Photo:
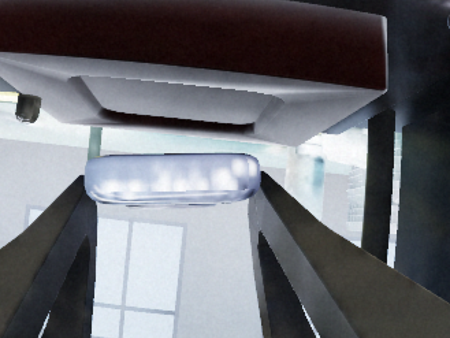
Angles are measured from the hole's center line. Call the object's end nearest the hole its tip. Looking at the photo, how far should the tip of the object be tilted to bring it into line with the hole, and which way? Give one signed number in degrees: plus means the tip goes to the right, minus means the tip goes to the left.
7°
